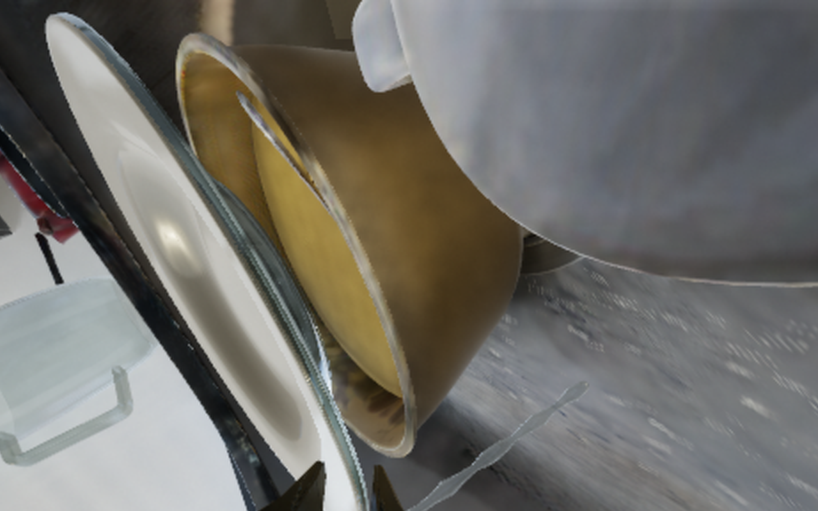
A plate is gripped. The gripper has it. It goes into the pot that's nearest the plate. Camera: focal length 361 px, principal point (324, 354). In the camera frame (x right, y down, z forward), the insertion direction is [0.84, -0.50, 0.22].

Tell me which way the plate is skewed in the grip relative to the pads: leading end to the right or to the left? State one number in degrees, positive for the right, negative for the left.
+45.5

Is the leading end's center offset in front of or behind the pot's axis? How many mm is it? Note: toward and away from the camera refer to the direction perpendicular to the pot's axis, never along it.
Can't tell exactly from this view: probably between 12.0 mm in front and 7.0 mm behind. A closer look or another angle would help.

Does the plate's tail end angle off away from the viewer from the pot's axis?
No
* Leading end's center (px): (260, 299)
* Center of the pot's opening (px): (284, 287)
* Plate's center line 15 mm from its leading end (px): (234, 314)
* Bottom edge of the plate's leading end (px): (316, 398)
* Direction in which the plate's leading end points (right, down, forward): [0.79, -0.52, 0.33]
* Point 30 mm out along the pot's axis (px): (232, 314)
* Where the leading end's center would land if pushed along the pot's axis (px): (285, 286)
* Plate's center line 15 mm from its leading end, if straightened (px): (233, 314)
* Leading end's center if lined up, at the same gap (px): (259, 300)
